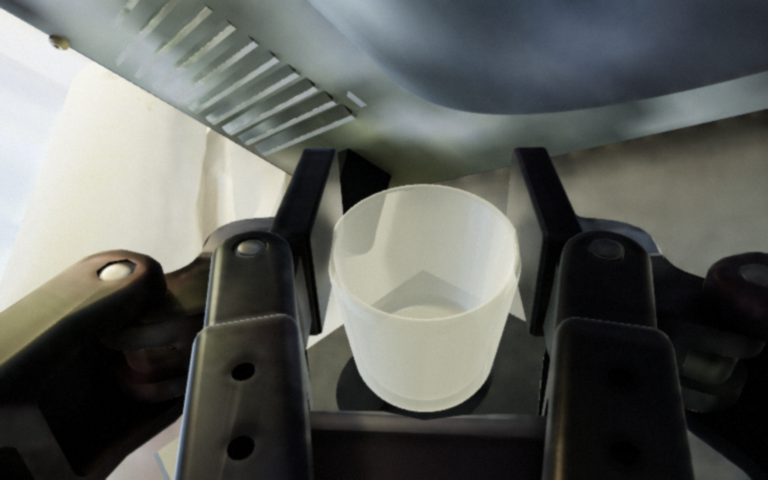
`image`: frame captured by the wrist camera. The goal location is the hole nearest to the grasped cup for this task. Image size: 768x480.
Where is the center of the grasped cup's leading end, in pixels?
(423,353)
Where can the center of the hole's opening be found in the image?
(413,374)
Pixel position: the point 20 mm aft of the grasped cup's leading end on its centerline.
(423,303)
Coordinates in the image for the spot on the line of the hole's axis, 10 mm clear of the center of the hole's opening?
(402,345)
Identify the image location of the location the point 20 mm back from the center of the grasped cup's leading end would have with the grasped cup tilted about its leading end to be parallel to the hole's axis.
(402,290)
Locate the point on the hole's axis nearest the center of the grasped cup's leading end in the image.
(407,357)
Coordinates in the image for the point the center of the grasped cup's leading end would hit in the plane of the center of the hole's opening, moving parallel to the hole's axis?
(428,370)
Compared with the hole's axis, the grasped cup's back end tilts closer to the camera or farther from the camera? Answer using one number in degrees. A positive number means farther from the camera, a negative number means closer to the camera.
-16.7
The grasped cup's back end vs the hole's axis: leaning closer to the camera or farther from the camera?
closer
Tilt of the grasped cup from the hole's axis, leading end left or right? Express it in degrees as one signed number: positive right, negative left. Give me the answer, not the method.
-10.0
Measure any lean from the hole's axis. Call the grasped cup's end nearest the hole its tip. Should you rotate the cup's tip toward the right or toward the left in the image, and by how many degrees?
Toward the right, 10.0°
